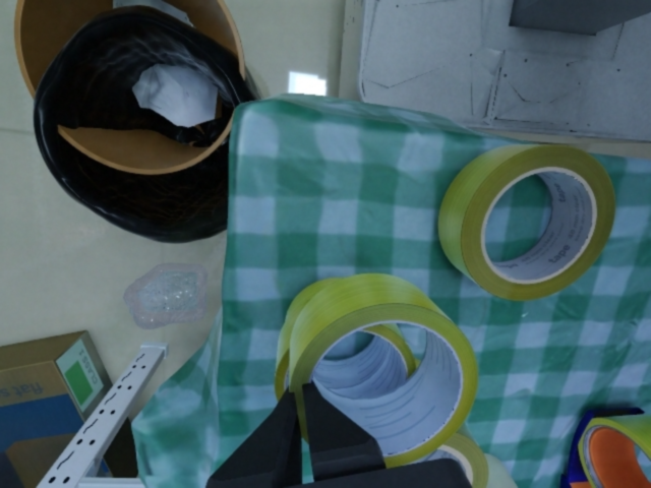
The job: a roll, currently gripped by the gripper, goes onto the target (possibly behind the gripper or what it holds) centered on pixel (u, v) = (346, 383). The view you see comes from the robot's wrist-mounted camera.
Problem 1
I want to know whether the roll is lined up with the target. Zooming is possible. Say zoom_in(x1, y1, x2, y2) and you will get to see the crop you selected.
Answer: zoom_in(150, 98, 540, 488)
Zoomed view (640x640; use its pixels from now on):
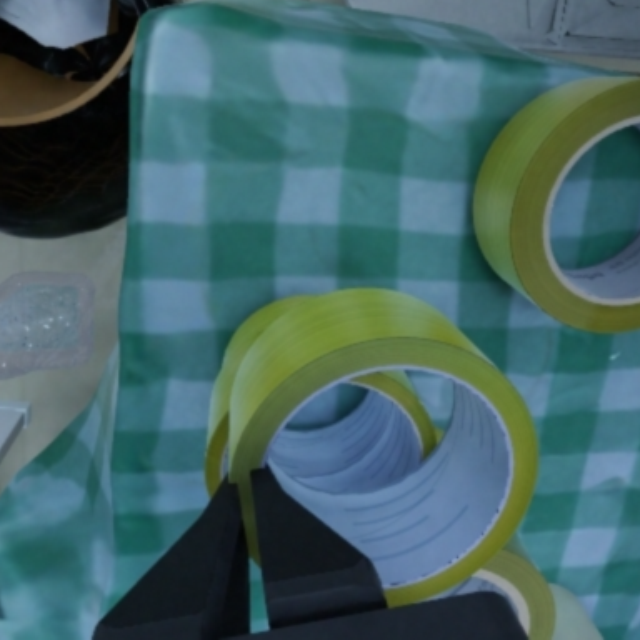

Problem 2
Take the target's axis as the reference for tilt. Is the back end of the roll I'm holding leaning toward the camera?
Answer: Yes.

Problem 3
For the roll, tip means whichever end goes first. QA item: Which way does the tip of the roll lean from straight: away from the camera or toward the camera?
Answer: The tip leans 3° away from the camera.

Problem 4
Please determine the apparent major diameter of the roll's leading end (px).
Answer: 252

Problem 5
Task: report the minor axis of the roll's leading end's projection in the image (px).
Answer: 220

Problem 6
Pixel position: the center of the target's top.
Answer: (323, 469)

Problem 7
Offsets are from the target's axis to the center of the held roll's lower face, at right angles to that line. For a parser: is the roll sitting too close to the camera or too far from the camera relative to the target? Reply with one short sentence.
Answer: It is too close to the camera.

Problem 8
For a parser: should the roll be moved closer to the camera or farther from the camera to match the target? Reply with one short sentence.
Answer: It should be moved farther from the camera.

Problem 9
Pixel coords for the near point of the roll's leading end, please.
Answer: (326, 292)

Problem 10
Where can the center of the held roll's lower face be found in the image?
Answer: (356, 406)

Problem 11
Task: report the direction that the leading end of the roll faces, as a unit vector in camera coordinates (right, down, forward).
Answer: [-0.10, -0.25, 0.96]
